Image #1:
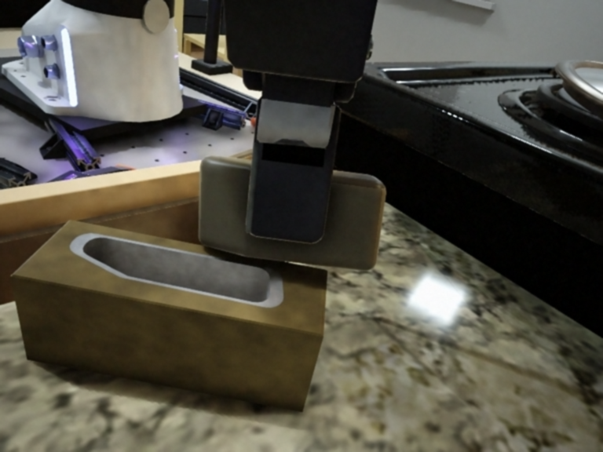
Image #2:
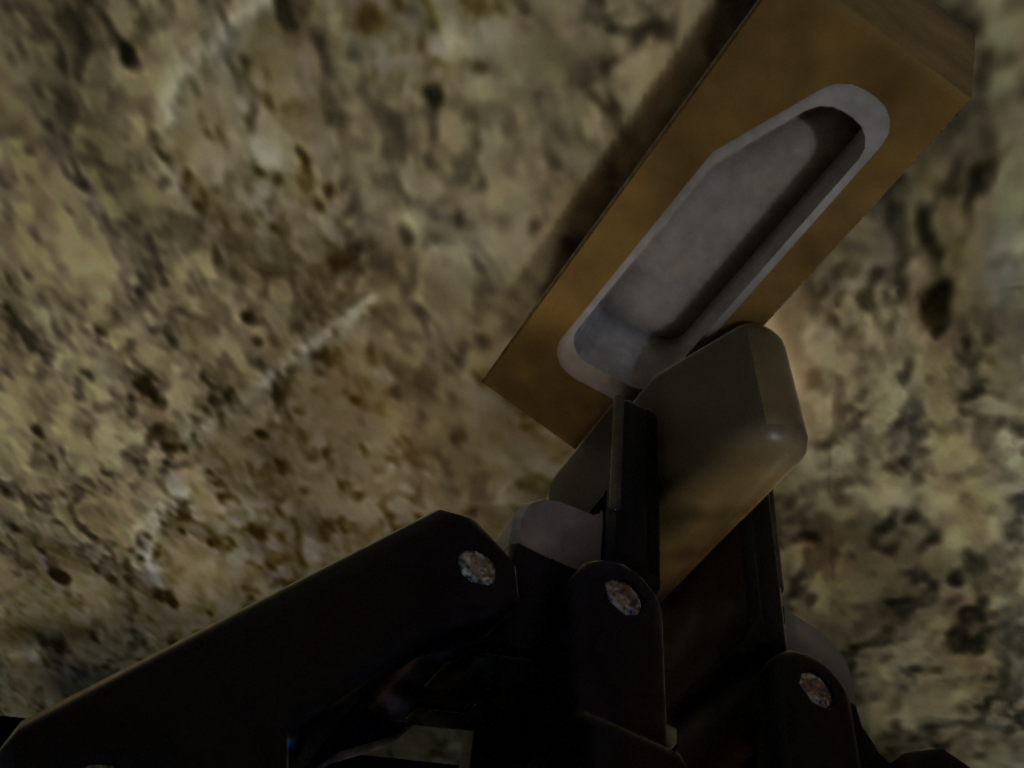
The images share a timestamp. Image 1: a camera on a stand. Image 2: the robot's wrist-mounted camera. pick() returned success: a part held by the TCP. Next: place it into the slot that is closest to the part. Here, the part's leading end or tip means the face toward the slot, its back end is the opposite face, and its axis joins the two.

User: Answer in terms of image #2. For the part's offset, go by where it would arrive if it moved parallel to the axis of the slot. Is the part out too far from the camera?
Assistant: Yes
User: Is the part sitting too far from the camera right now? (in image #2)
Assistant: Yes
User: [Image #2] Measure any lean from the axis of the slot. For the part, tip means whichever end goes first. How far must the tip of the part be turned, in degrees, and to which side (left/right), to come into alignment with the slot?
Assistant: 15 degrees, right
